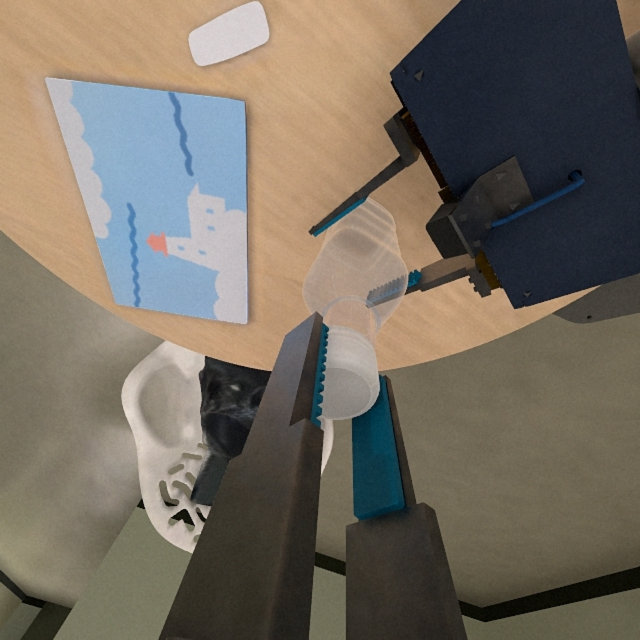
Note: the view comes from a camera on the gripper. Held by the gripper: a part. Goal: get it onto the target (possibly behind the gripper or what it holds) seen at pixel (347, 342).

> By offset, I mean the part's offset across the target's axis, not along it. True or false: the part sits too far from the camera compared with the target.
False
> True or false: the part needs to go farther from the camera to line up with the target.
True
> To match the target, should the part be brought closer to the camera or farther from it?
Farther
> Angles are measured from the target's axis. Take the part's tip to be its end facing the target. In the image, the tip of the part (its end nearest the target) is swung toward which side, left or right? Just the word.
left
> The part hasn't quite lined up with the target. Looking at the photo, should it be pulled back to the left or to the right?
It should be pulled back to the right.
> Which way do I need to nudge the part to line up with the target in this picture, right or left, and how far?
Right, 4.5 mm
